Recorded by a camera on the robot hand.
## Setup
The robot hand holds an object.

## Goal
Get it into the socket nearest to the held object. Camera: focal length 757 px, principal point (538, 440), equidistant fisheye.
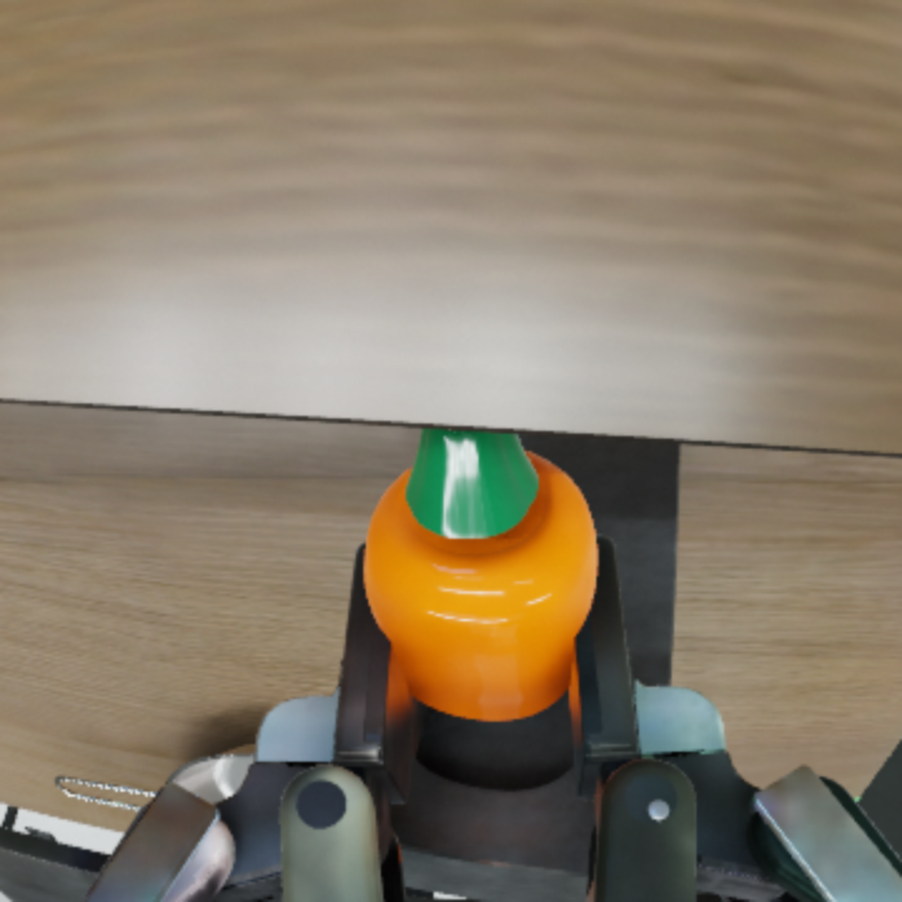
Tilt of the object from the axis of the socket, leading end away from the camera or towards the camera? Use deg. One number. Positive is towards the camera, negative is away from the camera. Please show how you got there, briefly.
Leading end at (488, 640)
30 mm back along its center line: (473, 529)
If it were straight, that would be at (471, 498)
The difference has a component of 27.0 px towards the camera
At about 4.45 px/mm, that's 27.0 / 4.45 = 6.1 mm
Its back end leans asin(6.1 / 30) = 12° that way, so its leading end points away from the camera
=> -12

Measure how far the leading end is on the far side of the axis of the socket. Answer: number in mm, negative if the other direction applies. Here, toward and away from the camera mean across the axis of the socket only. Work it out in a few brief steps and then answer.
Leading end at (488, 640), socket at (499, 713)
Gap along the axis ≈ 24.8 mm
Pushed straight in, it lands at (499, 725)
Its miss has a component of 11.7 px towards the camera
Scale that way ≈ 4.14 px/mm
Offset = 11.7 / 4.14 = 2.8 mm
=> -2.8

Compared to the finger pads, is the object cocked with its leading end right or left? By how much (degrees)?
0 deg
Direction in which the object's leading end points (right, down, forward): [0.01, 0.71, 0.70]
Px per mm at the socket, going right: 5.2
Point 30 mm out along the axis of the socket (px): (486, 606)
